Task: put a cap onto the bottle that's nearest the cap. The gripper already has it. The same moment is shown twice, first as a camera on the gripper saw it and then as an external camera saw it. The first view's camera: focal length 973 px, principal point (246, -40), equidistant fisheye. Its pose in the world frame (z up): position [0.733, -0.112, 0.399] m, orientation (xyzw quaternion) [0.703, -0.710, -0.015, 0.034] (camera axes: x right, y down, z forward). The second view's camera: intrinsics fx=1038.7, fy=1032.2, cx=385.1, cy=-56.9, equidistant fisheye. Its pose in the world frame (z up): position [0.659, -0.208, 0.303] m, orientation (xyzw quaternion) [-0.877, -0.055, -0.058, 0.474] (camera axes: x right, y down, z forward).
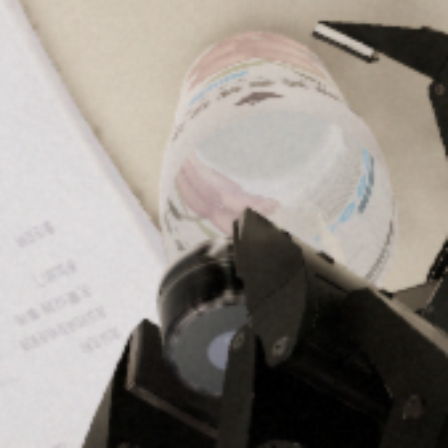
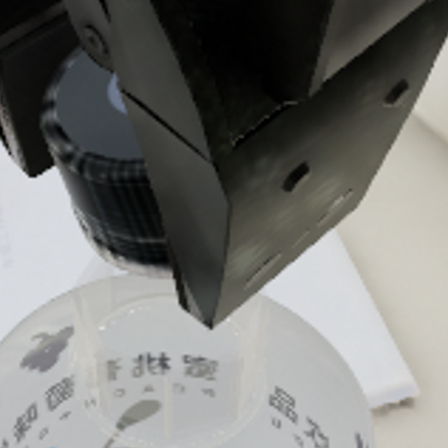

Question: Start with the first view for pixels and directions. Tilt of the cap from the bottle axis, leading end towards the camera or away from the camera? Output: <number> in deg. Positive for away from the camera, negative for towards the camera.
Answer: -15
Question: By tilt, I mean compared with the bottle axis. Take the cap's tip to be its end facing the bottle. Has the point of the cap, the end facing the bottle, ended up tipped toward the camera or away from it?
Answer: Toward the camera
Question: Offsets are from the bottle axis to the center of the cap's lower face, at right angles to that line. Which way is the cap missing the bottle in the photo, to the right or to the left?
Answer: It's missing it to the left.
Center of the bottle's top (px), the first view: (290, 280)
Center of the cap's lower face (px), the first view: (228, 292)
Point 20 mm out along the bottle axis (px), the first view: (297, 316)
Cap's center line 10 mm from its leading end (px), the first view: (232, 320)
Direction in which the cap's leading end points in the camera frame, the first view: [-0.10, -0.32, 0.94]
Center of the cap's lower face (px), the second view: (189, 187)
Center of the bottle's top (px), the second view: (170, 297)
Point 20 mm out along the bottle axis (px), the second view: (171, 197)
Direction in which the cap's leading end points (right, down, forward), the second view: [0.10, 0.80, 0.59]
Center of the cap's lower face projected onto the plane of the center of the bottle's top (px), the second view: (188, 217)
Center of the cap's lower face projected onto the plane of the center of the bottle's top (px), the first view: (228, 281)
